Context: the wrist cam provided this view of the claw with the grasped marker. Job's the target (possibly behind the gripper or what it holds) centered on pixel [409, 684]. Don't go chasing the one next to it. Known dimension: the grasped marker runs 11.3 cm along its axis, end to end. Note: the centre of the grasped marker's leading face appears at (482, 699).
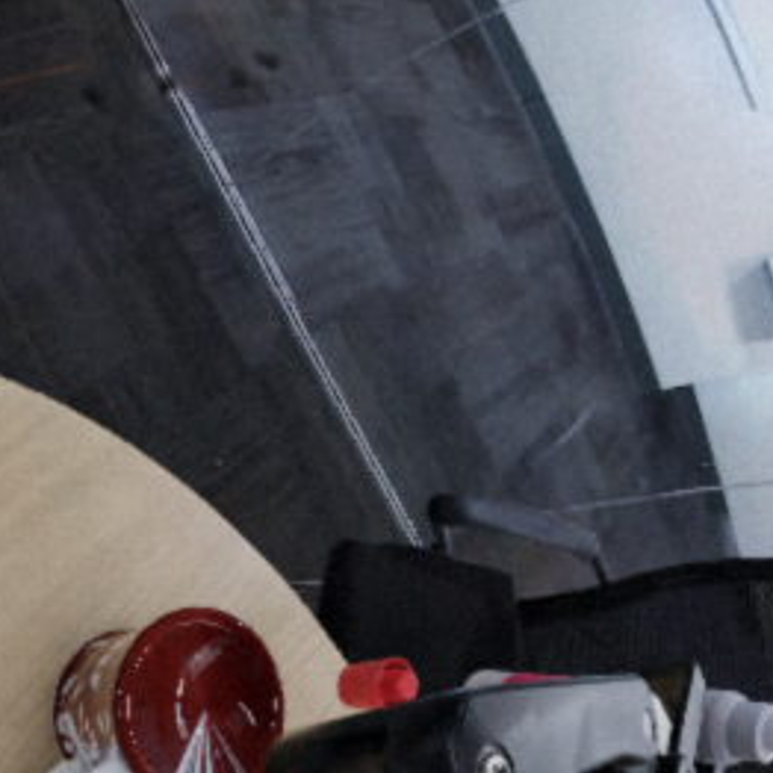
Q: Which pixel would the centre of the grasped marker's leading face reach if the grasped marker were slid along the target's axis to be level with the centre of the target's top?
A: (421, 701)
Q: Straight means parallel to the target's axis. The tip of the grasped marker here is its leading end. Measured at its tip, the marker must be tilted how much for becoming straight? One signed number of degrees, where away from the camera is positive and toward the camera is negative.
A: -15.8°
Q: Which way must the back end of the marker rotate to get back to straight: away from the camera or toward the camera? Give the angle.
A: Away from the camera, 15.8°
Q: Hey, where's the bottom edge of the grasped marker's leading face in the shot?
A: (482, 728)
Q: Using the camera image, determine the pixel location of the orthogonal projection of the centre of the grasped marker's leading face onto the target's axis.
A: (470, 681)
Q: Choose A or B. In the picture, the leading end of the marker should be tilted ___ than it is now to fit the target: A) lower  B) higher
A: A
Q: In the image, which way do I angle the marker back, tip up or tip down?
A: Tip down
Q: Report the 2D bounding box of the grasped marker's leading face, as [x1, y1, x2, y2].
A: [459, 670, 504, 728]
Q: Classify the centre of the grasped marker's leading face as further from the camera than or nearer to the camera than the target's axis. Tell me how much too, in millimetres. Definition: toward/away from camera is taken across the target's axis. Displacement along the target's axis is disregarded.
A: further, 5.7 mm
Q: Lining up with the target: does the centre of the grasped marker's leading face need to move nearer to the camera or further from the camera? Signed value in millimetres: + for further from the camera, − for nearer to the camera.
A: -5.7
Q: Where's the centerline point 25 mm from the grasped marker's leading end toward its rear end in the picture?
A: (535, 705)
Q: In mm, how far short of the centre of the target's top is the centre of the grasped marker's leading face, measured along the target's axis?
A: 25.5 mm
